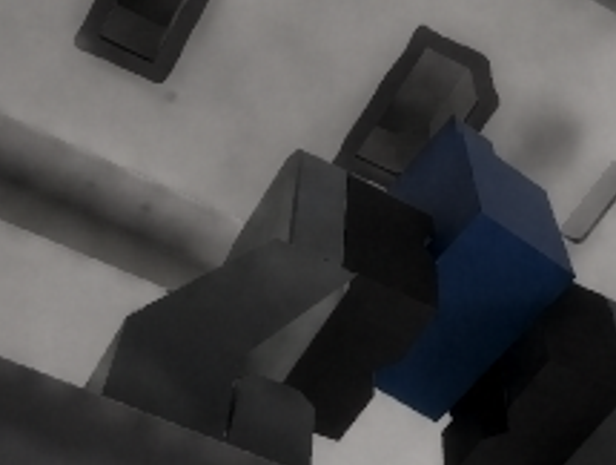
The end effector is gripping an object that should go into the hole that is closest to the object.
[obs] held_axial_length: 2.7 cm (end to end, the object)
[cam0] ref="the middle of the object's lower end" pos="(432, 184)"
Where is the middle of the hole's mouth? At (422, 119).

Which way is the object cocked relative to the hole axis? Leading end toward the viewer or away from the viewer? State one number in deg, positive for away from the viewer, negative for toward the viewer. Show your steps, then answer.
If it were straight, the object would be seen about 32° from end-on
It's seen about 29° from end-on
Its back end leans 32 - 29 = 3° toward the viewer, so its leading end points away from the viewer
Answer: 3

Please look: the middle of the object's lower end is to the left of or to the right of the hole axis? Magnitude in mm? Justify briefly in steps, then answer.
Leading end at (432, 184), hole at (422, 119)
Gap along the axis ≈ 15.7 mm
Pushed straight in, it lands at (426, 119)
Its miss has a component of 3.6 px to the right
Scale that way ≈ 7.7 px/mm
Offset = 3.6 / 7.7 = 0.5 mm
Answer: 0.5 mm right

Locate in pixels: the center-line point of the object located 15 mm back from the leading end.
(445, 253)

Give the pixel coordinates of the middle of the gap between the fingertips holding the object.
(434, 271)

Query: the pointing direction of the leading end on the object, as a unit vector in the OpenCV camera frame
[-0.10, -0.41, 0.91]

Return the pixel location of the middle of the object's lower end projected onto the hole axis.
(428, 184)

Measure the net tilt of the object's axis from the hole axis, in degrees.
4
